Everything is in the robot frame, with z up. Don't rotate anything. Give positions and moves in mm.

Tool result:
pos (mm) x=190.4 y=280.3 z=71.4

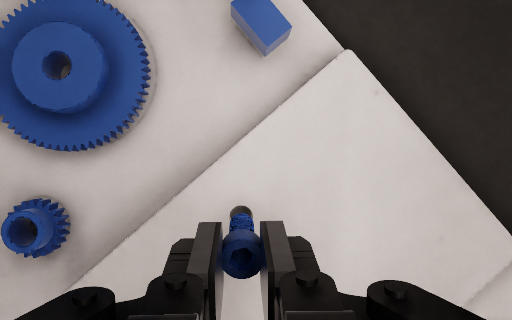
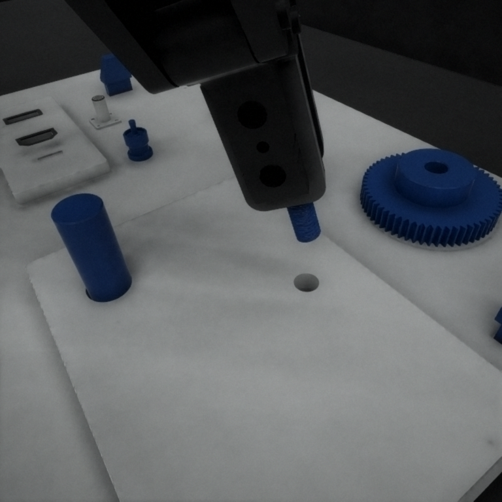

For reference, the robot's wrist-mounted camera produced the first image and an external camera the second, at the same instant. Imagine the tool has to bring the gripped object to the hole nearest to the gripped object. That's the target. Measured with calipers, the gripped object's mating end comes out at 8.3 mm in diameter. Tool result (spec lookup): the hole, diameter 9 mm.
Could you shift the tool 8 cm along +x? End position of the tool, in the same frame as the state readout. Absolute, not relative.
x=270.4 y=280.3 z=71.4
